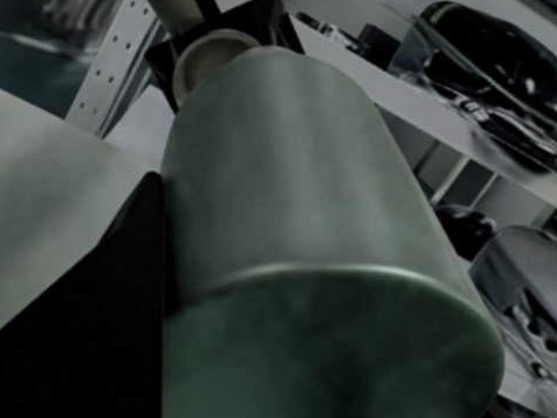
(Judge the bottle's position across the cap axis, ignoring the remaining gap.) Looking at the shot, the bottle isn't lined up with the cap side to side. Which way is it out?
Right

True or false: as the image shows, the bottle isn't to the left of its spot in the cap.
True

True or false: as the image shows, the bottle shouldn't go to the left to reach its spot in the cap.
False

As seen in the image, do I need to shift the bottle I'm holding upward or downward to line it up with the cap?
downward

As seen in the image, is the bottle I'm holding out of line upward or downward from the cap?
upward

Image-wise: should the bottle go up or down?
Down

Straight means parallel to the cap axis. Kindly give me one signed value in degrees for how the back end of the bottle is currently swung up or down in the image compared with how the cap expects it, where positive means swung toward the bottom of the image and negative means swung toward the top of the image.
+15°

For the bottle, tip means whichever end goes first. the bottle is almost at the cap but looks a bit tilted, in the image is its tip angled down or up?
its tip is angled up.

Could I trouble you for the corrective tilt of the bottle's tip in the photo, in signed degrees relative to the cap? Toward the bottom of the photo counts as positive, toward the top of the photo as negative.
+15°
